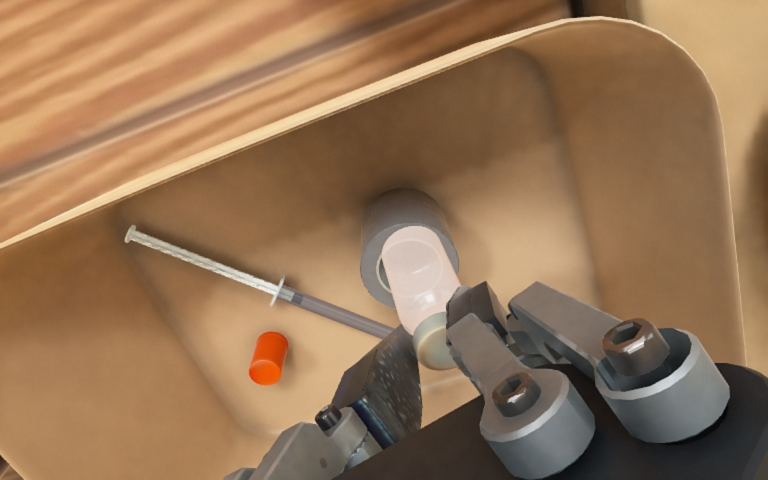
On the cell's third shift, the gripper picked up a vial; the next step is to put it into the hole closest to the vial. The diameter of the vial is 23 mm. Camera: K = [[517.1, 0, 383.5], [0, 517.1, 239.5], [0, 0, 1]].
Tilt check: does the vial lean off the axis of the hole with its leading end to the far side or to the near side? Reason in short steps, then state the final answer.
Leading end at [410, 249]
50 mm back along its center line: [446, 345]
If it were straight, that would be at [423, 324]
The difference has a component of 26.4 px to the far side
At about 2.76 px/mm, that's 26.4 / 2.76 = 9.6 mm
Its rear end leans asin(9.6 / 50) = 11° that way, so its leading end points to the near side
So: Near side
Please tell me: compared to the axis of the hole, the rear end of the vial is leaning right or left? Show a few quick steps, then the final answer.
Leading end at [410, 249]
50 mm back along its center line: [446, 345]
If it were straight, that would be at [423, 324]
The difference has a component of 20.3 px right
At about 3.36 px/mm, that's 20.3 / 3.36 = 6.0 mm
Its rear end leans asin(6.0 / 50) = 7° that way, so its leading end points left
So: Right
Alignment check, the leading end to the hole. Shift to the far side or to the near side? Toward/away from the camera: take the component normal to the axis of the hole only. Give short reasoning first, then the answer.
Leading end at [410, 249], hole at [409, 268]
Gap along the axis ≈ 15.5 mm
Pushed straight in, it lands at [407, 232]
Its miss has a component of 36.2 px to the near side
Scale that way ≈ 2.15 px/mm
Offset = 36.2 / 2.15 = 16.8 mm
So: Far side
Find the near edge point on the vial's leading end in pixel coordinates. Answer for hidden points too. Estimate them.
[407, 224]
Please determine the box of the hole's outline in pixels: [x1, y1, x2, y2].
[378, 241, 440, 295]
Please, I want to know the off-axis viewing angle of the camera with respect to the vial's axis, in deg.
38 degrees
